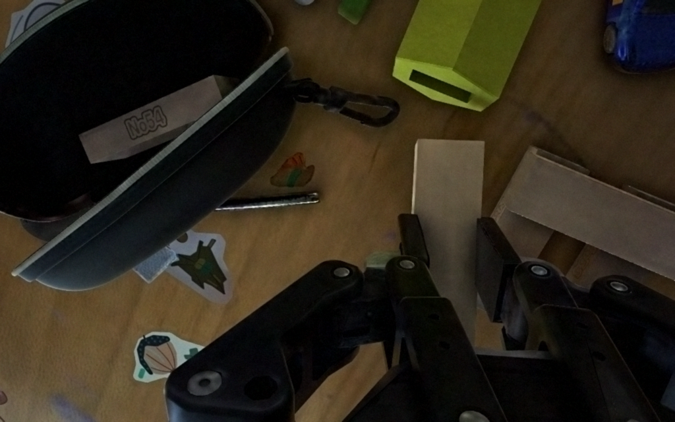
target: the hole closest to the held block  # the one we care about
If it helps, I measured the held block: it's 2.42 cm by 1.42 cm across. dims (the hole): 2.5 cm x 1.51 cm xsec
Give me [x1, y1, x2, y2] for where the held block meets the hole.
[280, 0, 600, 320]
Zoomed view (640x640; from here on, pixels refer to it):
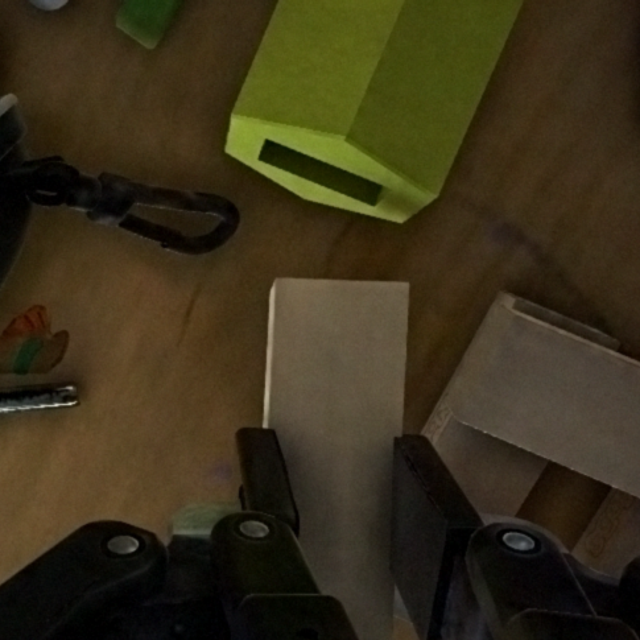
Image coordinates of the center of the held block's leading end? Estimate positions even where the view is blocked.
[336, 286]
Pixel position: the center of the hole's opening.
[321, 173]
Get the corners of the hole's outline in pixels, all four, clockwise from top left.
[265, 138], [392, 189], [374, 206], [257, 159]
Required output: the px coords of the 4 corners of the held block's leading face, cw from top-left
[275, 276], [409, 281], [393, 295], [270, 290]
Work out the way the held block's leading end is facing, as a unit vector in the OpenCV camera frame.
[0.06, -1.00, 0.03]
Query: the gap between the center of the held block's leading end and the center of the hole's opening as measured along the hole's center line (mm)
18.6 mm
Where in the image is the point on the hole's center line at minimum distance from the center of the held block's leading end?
[283, 264]
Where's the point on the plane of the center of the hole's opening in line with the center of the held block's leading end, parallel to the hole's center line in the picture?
[375, 195]
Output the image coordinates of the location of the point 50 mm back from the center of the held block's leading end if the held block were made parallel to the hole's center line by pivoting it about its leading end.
[233, 524]
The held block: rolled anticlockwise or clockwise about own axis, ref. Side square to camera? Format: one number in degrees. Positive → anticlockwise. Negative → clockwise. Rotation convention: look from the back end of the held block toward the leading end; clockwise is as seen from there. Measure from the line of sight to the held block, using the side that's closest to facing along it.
-8
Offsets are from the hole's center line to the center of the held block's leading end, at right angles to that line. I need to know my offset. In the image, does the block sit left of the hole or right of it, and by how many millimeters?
Right of it, 11.0 mm
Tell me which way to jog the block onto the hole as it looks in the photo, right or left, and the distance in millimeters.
Left, 11.0 millimeters
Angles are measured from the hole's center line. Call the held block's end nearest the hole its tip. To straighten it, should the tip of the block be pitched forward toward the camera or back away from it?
The tip should be pitched forward toward the camera.
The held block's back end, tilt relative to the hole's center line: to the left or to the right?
right
